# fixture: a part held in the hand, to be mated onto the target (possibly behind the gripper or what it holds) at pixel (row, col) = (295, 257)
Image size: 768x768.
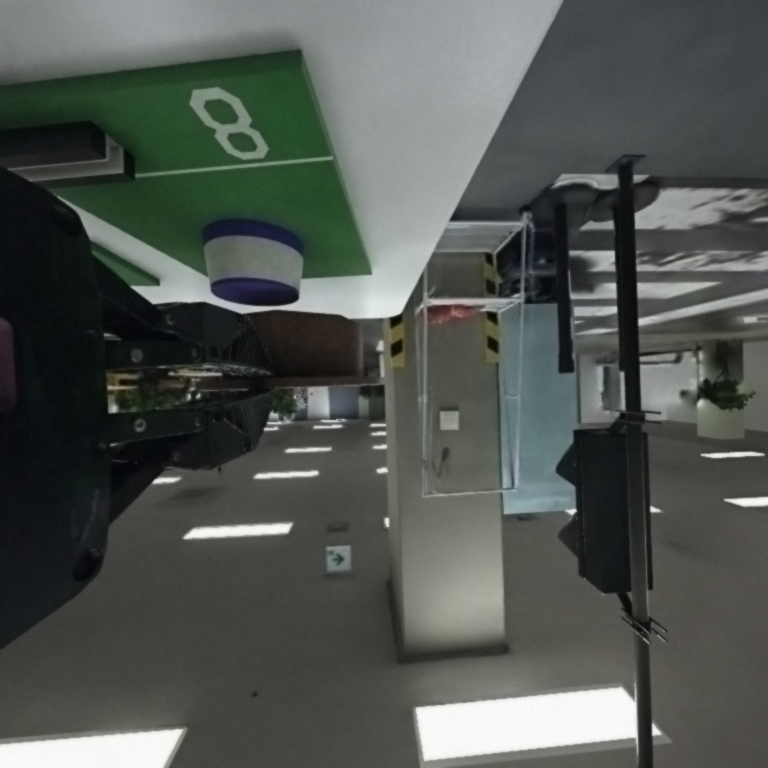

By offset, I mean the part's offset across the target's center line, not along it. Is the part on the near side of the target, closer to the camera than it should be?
No
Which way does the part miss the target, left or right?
right
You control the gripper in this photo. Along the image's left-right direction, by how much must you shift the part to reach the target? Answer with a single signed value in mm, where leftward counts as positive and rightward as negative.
+26 mm
